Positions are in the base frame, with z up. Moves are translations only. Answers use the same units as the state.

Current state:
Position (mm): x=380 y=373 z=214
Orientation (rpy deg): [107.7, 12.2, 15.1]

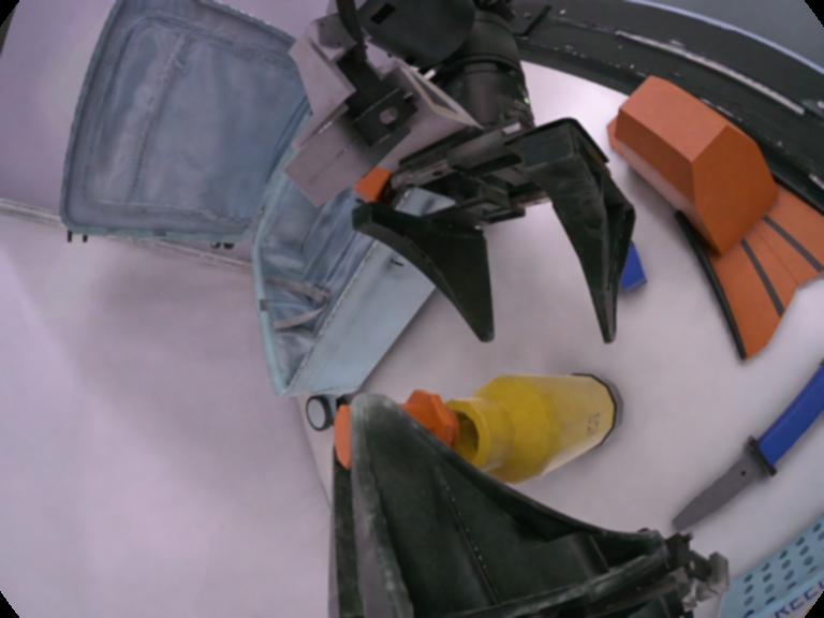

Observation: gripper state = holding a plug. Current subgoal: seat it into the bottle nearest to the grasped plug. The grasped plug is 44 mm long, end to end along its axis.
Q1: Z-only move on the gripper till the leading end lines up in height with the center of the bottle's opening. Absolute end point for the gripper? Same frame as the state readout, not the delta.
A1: x=380 y=373 z=209
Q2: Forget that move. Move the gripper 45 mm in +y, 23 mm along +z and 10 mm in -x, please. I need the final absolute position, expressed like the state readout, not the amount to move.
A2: x=370 y=418 z=237
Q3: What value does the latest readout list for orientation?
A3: [107.7, 12.2, 15.1]
